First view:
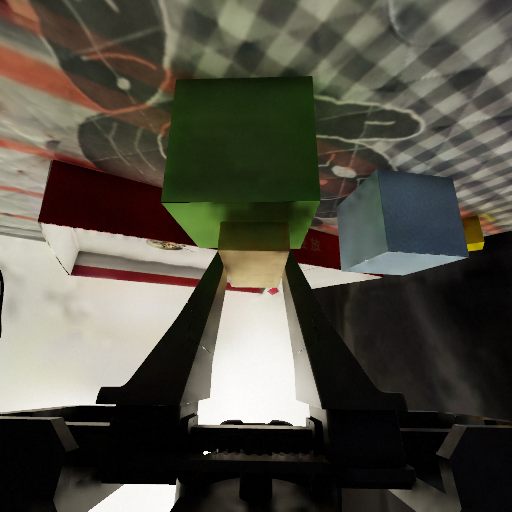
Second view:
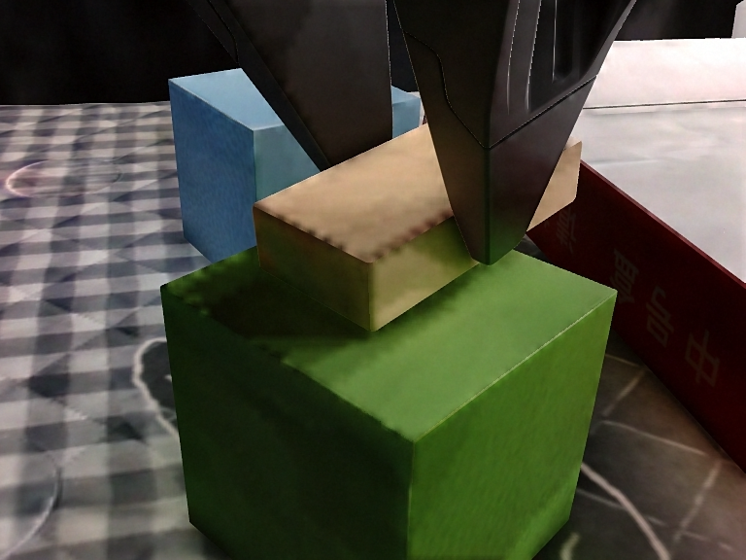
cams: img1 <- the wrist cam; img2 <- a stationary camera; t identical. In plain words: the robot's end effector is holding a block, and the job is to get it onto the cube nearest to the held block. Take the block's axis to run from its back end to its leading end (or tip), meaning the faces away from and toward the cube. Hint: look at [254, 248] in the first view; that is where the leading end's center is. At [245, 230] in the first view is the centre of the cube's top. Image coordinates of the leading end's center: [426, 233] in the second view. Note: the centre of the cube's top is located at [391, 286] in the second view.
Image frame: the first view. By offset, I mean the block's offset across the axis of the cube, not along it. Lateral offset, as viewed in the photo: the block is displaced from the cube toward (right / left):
Right
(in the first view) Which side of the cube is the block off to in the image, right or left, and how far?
Right, 5 mm
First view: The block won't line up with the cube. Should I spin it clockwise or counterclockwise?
Spin it 2° counterclockwise.
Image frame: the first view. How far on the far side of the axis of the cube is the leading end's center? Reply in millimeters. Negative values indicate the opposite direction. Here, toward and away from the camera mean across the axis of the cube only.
+14
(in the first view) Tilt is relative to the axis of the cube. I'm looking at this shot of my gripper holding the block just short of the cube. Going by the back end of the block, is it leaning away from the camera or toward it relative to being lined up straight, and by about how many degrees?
Toward the camera, 5°
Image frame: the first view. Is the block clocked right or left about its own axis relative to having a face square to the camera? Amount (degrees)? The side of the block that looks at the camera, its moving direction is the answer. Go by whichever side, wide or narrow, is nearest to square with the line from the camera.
1° left
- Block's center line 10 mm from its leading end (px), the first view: [254, 266]
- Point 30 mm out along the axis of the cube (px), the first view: [243, 292]
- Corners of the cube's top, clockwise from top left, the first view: [159, 202], [321, 201], [300, 249], [198, 248]
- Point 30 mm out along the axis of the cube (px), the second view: [399, 129]
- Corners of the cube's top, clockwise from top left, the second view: [156, 284], [378, 192], [620, 288], [413, 444]
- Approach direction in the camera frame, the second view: [-0.03, 0.87, 0.50]
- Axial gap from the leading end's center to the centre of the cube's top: 4 mm
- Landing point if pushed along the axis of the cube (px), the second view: [425, 252]
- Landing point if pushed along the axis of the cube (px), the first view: [255, 240]
